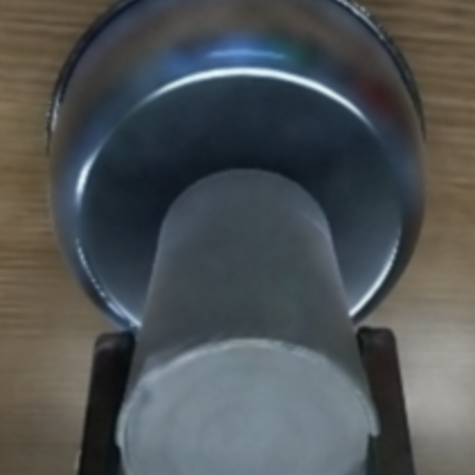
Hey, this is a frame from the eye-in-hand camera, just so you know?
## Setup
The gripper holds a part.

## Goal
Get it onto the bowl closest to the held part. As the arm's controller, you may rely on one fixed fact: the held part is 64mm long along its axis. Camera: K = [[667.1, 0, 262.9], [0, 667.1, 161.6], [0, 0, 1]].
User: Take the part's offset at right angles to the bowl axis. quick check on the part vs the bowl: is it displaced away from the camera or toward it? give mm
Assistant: away from the camera, 3.5 mm
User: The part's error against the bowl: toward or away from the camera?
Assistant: Away
